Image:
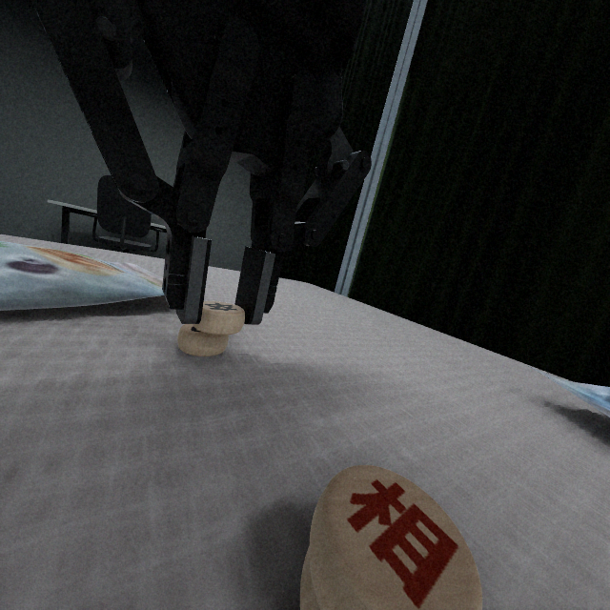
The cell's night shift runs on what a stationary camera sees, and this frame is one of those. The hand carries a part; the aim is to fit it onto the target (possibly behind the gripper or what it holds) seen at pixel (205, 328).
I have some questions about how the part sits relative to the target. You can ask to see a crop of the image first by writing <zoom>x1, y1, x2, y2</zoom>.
<zoom>160, 260, 290, 390</zoom>
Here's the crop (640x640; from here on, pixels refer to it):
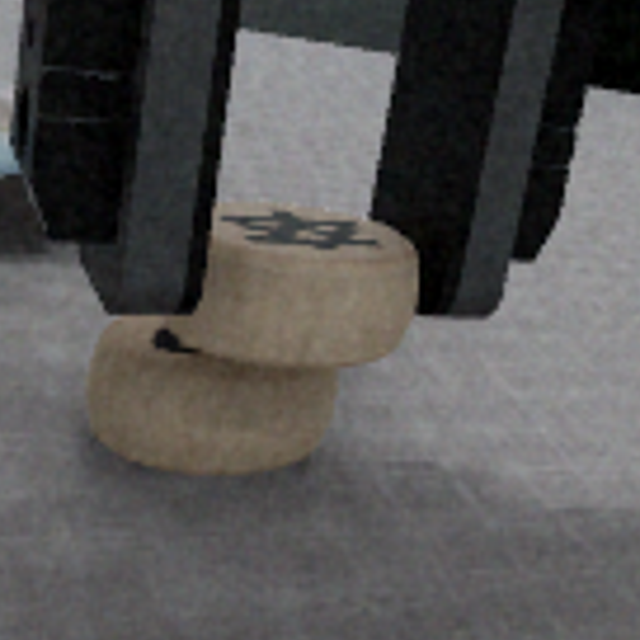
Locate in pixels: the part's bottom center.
[284, 331]
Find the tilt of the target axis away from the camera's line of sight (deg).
70°
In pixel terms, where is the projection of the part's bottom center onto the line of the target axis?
[229, 301]
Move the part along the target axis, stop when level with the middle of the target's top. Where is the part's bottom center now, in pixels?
[278, 367]
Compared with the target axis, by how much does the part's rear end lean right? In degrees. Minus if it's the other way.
-1
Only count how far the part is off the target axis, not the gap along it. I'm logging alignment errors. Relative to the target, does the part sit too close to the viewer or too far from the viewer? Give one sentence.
It sits too close to the viewer.
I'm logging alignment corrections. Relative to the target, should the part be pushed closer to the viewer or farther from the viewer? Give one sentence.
It should be pushed farther from the viewer.
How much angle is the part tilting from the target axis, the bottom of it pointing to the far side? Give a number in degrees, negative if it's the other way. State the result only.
-1
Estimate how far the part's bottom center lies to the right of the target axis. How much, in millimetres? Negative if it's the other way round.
5.7
